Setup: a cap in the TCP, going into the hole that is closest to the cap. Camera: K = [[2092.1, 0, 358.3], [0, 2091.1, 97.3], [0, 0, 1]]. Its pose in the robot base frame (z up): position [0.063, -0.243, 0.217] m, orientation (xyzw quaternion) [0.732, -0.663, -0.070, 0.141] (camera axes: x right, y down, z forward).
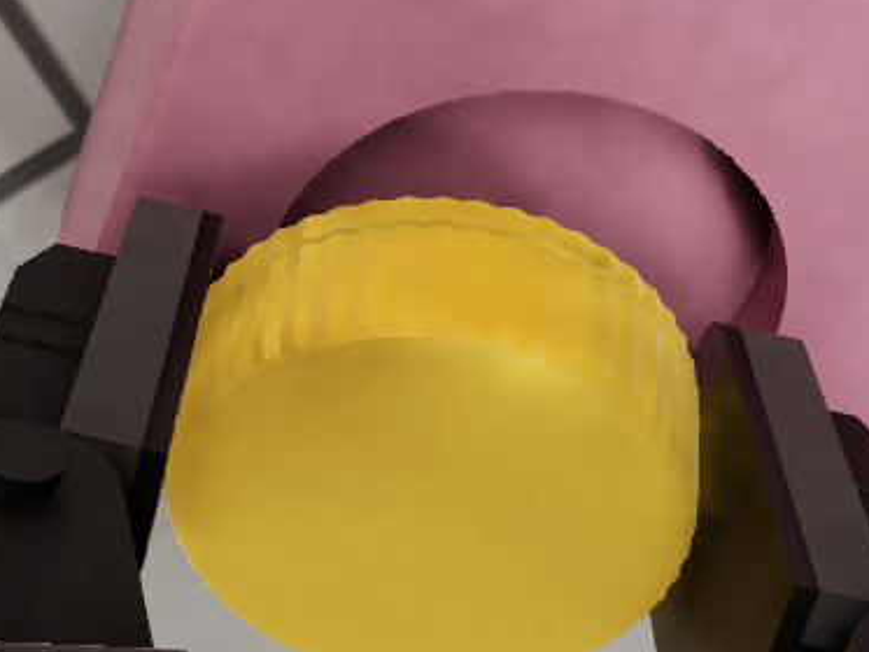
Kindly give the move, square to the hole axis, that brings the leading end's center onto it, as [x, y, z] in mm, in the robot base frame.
[0.6, -7.3, 0.6]
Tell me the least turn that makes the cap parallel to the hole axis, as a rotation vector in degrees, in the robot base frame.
[4, 1, 1]
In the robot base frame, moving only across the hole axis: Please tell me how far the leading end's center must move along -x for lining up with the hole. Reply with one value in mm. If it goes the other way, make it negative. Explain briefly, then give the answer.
Move right ≈ 7.3 mm, along [0.17, -0.98, 0.12]
Move farther from the camera ≈ 0.7 mm, along [-0.92, -0.20, -0.32]
x: 7.3 × 0.17 + 0.7 × -0.92 = 0.6 mm
Answer: -0.6
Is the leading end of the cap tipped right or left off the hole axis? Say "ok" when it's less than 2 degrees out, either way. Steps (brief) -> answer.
Leading end at (436,391)
10 mm back along its center line: (429,488)
If it were straight, that would be at (439,488)
The difference has a component of 9.7 px left
At about 13.63 px/mm, that's 9.7 / 13.63 = 0.7 mm
Its back end leans asin(0.7 / 10) = 4° that way, so its leading end points right
Answer: right
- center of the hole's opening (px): (524,298)
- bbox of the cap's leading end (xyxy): [182, 193, 697, 561]
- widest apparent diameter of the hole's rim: 523 px
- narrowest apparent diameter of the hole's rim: 387 px
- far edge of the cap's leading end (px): (448,561)
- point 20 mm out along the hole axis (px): (538,482)
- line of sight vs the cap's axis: 45 degrees
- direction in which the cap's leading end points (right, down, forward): [0.08, -0.61, 0.79]
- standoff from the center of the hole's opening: 10.9 mm
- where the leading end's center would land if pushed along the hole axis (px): (434,296)
